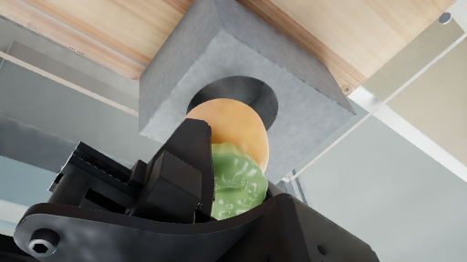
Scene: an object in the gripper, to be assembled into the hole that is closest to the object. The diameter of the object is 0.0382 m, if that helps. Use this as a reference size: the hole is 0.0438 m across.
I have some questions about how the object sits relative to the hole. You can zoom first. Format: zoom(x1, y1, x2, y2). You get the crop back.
zoom(90, 2, 350, 262)
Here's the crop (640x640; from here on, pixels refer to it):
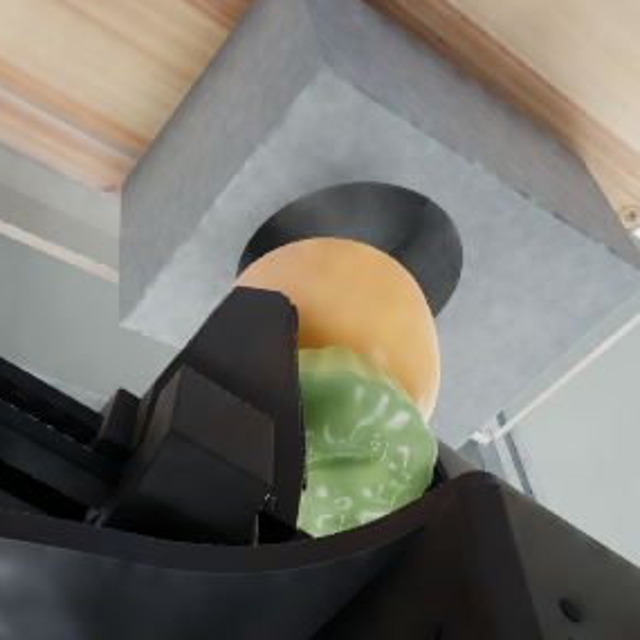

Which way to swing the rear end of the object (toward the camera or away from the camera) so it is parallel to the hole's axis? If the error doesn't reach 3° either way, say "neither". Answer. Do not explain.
away

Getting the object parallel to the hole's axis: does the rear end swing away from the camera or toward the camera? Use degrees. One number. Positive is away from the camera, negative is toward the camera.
+16

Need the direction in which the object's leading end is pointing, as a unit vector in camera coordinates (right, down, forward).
[-0.03, -0.48, 0.88]

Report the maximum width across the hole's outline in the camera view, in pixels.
231

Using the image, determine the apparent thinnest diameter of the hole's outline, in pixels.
172

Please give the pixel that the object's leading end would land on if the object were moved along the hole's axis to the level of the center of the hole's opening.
(314,279)

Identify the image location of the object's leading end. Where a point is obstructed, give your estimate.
(325,331)

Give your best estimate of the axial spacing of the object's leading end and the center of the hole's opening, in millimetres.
14.3

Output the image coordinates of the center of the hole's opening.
(351,278)

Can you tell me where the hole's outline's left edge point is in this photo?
(239,304)

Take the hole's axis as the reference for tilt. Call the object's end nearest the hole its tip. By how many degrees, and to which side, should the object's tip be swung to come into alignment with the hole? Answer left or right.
5 degrees, left

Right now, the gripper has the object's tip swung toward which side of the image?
Right
